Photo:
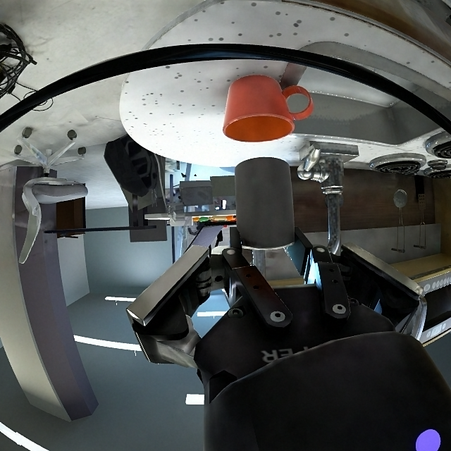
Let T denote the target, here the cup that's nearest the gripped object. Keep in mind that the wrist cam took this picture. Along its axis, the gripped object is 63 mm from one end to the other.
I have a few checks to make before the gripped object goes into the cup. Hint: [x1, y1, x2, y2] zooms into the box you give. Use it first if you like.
[130, 60, 340, 270]
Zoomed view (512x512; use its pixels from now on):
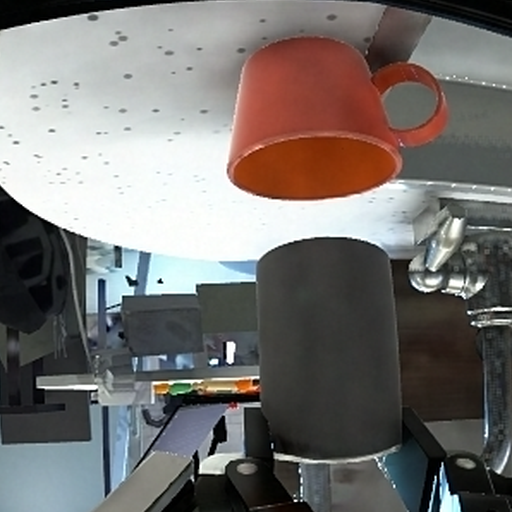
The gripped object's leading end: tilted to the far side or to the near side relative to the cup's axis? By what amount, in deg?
far side, 10 degrees
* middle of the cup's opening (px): [315, 172]
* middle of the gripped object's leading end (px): [322, 264]
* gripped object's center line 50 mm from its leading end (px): [332, 420]
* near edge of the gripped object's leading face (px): [320, 235]
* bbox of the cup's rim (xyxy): [234, 137, 395, 199]
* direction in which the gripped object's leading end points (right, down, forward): [-0.02, -0.99, 0.15]
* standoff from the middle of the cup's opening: 31.9 mm
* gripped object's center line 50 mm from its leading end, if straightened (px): [331, 420]
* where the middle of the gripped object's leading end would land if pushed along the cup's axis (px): [315, 173]
